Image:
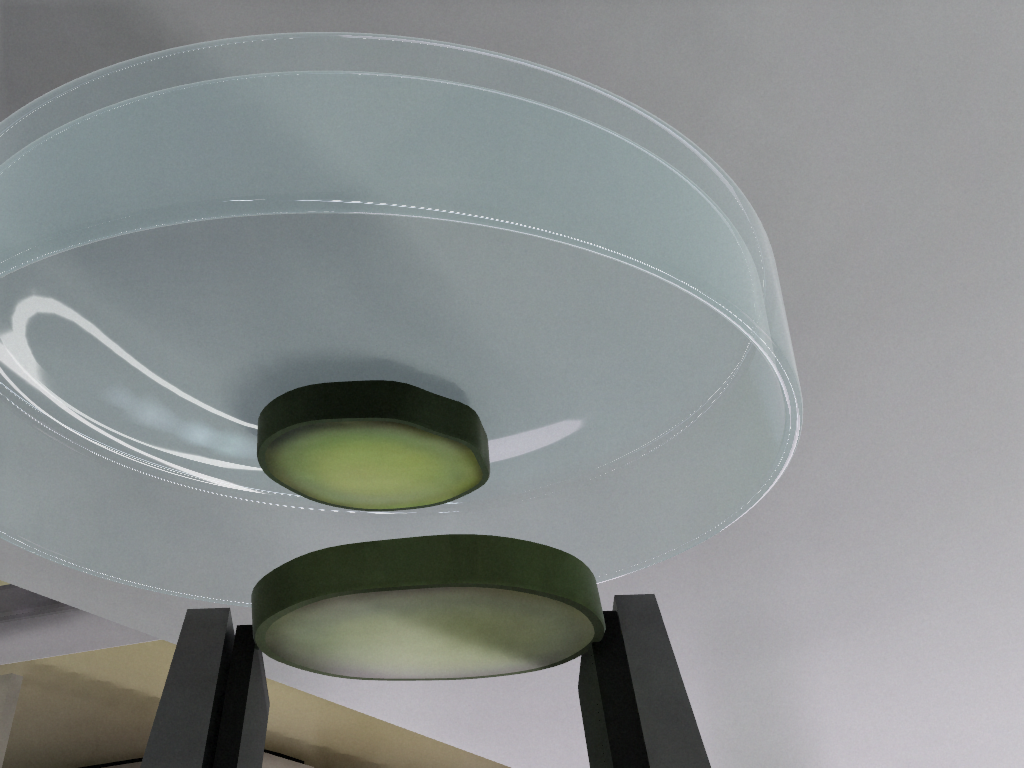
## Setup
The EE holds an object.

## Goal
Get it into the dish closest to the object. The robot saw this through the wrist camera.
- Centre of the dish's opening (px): (364, 479)
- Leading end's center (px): (425, 597)
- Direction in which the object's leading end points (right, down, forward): [-0.05, -0.87, 0.49]
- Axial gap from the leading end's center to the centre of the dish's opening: 18.2 mm
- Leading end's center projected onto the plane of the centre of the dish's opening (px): (425, 429)
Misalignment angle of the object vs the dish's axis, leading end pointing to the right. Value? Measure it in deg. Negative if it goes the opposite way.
0
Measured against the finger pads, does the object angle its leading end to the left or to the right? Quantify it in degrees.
0 degrees
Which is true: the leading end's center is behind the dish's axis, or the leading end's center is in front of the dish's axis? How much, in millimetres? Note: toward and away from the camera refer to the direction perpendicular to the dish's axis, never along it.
In front, 12.5 mm
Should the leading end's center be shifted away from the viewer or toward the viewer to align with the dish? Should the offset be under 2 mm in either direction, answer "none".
Away
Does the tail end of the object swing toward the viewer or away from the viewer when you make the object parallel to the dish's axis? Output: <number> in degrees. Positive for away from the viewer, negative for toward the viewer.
0
